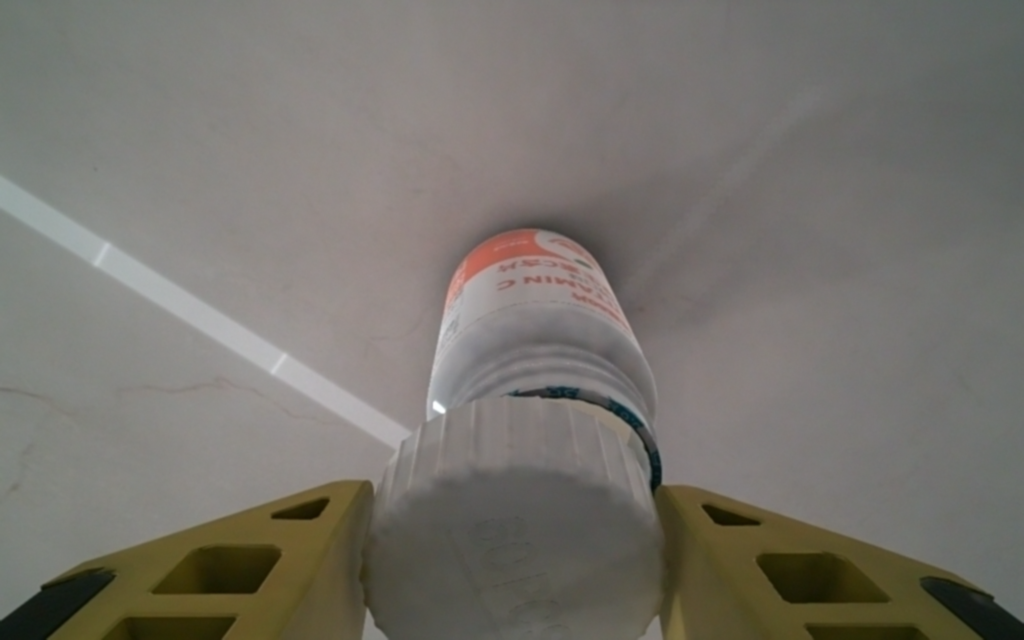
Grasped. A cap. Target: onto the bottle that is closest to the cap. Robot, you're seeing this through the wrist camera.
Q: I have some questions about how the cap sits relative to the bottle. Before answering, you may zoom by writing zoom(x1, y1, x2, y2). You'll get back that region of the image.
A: zoom(220, 80, 780, 640)
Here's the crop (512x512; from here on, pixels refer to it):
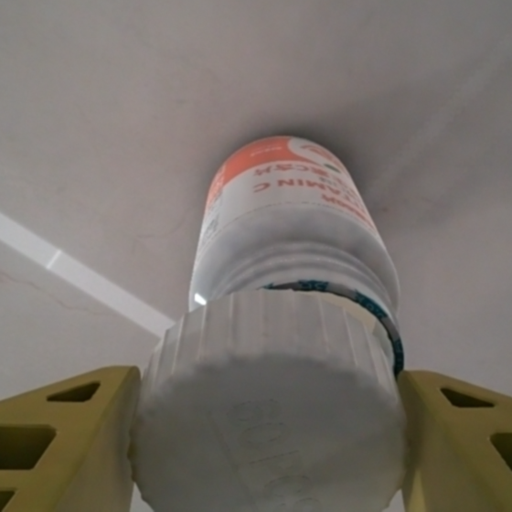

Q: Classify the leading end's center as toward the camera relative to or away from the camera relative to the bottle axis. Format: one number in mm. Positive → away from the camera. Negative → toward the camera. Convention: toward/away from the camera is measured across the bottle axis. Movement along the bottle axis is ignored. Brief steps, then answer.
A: Leading end at (268,393), bottle at (303,371)
Gap along the axis ≈ 3.3 mm
Pushed straight on, it lands at (267,380)
Its miss has a component of 6.7 px away from the camera
Scale that way ≈ 4.63 px/mm
Offset = 6.7 / 4.63 = 1.4 mm
Final answer: 1.4

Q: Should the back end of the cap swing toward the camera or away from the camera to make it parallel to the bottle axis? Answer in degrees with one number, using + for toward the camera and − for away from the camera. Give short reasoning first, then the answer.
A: If it were straight, the cap would be seen about 40° from end-on
It's seen about 42° from end-on
Its back end leans 42 - 40 = 2° away from the camera, so its leading end points toward the camera
Final answer: 2
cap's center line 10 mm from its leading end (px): (269,438)
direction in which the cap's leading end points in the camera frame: [-0.02, -0.42, 0.91]
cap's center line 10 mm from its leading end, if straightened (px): (269,437)
